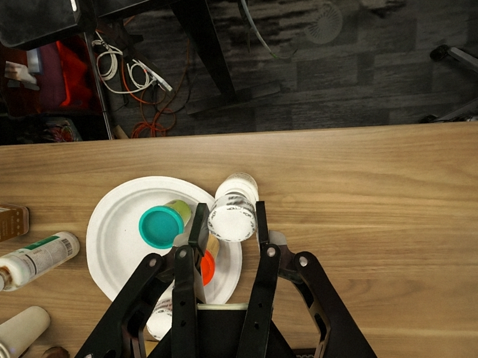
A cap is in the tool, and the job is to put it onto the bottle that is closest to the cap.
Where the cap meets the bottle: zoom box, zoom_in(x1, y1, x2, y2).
zoom_in(180, 160, 280, 260)
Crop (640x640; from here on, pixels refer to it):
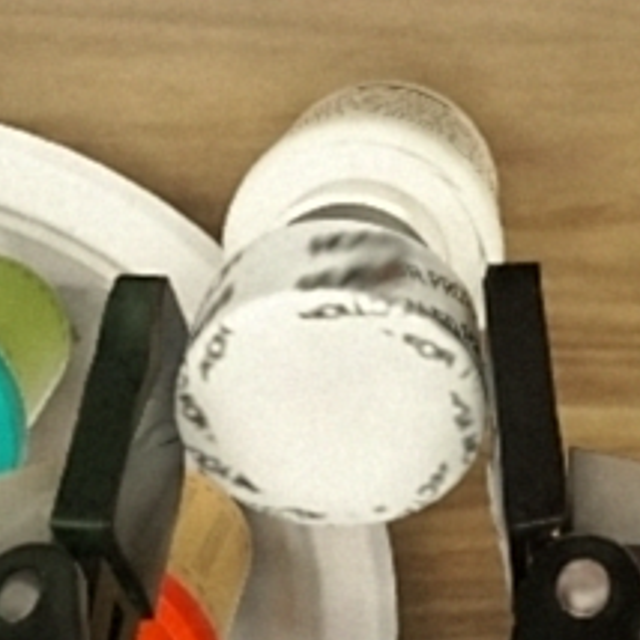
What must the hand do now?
Swing the cap's back end 8.7 degrees left and 19.5 degrees closer to the camera, pivoting on its leading end. Shift the cap 0.6 mm closer to the camera. Then slide it straight on.
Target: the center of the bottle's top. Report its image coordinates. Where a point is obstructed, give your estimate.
(348, 296)
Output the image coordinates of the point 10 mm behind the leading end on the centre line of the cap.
(333, 378)
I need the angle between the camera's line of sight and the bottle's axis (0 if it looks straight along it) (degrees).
17.6
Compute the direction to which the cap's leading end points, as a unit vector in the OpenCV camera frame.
[0.03, -0.50, 0.87]
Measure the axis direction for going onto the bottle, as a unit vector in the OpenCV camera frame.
[0.08, -0.15, 0.99]
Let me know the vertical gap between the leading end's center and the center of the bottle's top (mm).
13.4
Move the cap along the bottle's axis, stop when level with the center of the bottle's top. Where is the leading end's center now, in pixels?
(348, 300)
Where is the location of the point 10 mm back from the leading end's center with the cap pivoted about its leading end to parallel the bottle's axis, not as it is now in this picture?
(329, 353)
